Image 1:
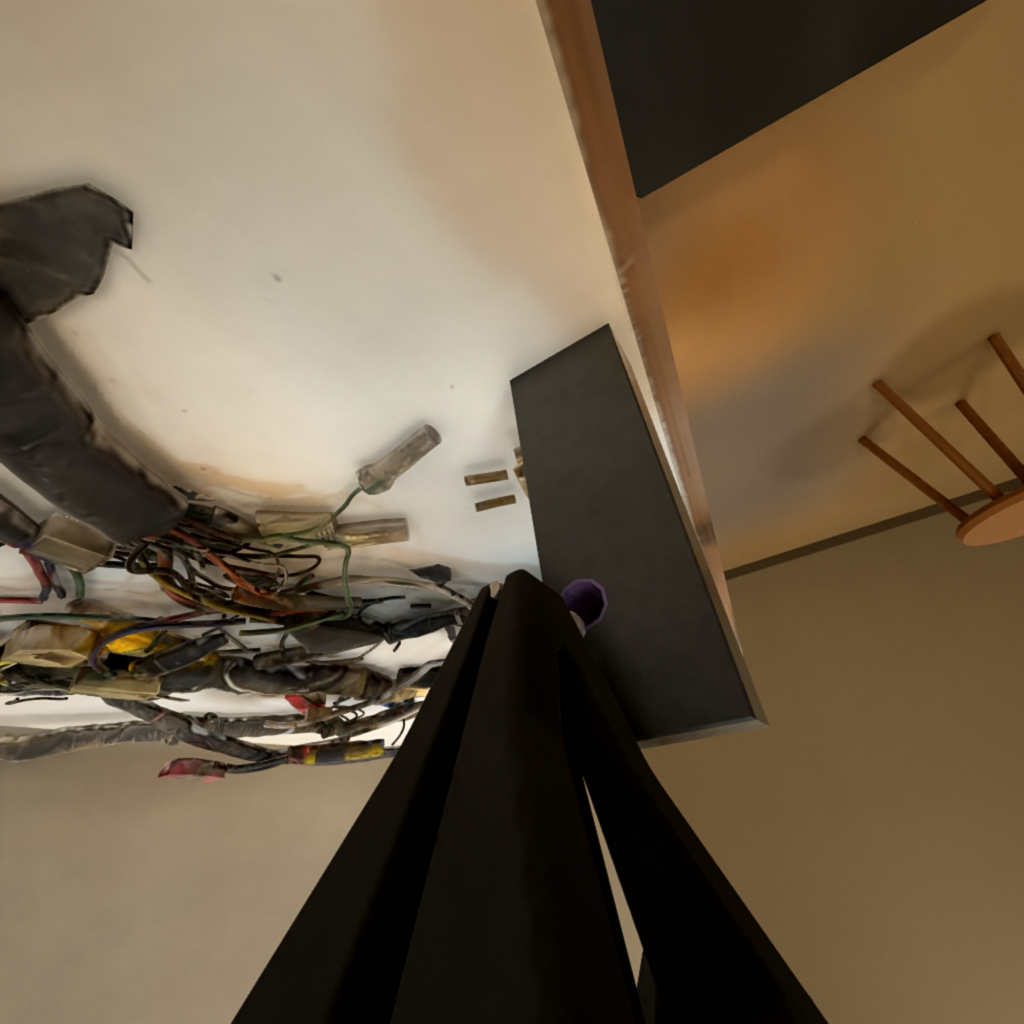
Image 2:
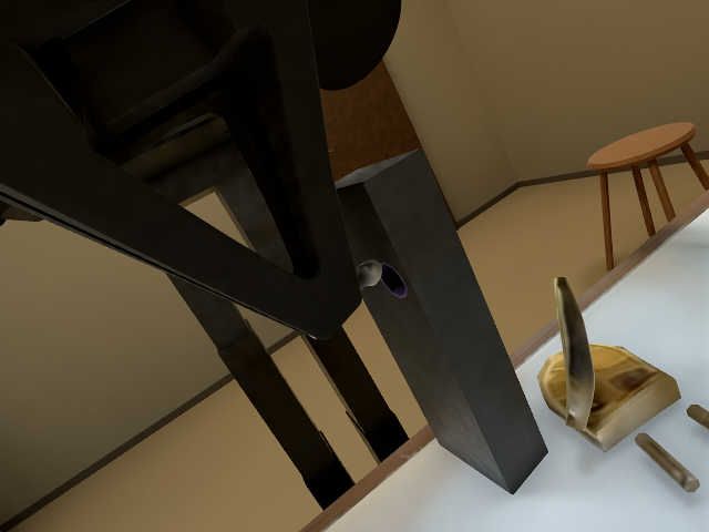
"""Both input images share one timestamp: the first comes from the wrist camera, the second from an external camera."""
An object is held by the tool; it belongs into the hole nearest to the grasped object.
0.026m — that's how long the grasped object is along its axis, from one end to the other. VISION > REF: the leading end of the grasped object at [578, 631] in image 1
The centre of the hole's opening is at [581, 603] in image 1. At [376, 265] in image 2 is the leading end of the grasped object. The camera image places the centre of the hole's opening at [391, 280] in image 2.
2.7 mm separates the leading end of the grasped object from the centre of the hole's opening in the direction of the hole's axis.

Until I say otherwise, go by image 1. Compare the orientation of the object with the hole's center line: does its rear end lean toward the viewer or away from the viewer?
Away
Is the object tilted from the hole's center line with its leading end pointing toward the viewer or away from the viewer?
Toward
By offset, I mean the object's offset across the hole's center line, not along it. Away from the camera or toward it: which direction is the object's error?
Toward the camera.
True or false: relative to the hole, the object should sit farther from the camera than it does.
True
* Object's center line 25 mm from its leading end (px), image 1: [497, 592]
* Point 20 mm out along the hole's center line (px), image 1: [538, 577]
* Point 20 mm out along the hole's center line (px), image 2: [336, 321]
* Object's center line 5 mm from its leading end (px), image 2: [365, 276]
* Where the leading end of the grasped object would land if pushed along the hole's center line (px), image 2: [383, 259]
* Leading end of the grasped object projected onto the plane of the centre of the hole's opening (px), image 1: [583, 634]
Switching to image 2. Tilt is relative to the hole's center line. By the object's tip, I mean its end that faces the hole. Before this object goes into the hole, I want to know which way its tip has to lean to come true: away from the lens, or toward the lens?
Toward the lens
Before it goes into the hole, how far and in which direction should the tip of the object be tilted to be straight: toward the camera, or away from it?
7° toward the camera
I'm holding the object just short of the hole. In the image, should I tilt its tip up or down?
Down
